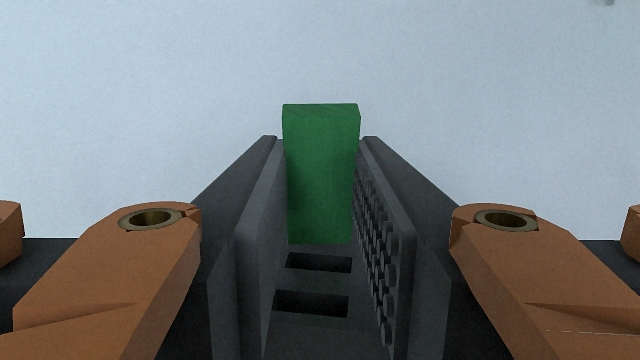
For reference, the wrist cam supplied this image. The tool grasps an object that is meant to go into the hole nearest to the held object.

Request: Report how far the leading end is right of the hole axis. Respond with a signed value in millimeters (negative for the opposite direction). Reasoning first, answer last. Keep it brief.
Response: Leading end at (318, 235), hole at (318, 262)
Gap along the axis ≈ 5.5 mm
Pushed straight in, it lands at (318, 250)
Its miss has a component of 0.6 px left
Scale that way ≈ 3.28 px/mm
Offset = 0.6 / 3.28 = 0.2 mm
So: -0.2
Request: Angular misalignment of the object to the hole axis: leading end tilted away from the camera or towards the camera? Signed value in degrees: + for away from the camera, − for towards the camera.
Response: 12
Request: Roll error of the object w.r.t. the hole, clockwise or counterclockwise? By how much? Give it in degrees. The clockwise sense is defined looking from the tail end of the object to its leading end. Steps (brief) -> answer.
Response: Across its leading end, its midline runs from (287, 236) to (349, 235)
Matched to the hole, that would run from (288, 232) to (349, 239)
So it's rolled about 10° counterclockwise
So: counterclockwise, 10 degrees
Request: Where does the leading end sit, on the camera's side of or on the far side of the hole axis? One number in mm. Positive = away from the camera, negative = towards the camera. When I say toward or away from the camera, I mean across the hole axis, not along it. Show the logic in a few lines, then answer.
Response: Leading end at (318, 235), hole at (318, 262)
Gap along the axis ≈ 5.5 mm
Pushed straight in, it lands at (318, 250)
Its miss has a component of 11.4 px away from the camera
Scale that way ≈ 1.92 px/mm
Offset = 11.4 / 1.92 = 5.9 mm
So: 5.9
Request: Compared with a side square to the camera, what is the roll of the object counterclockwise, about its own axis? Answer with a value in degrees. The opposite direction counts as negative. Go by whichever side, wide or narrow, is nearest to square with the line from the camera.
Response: 3
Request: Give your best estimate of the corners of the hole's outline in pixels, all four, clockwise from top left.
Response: (289, 251), (352, 257), (351, 273), (283, 267)
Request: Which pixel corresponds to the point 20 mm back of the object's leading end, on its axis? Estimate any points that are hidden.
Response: (319, 183)
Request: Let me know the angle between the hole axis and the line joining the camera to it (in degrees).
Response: 54 degrees
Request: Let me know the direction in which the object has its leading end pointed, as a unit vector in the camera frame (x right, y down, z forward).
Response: [-0.01, 0.81, 0.59]
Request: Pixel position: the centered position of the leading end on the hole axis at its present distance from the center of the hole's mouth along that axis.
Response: (319, 246)
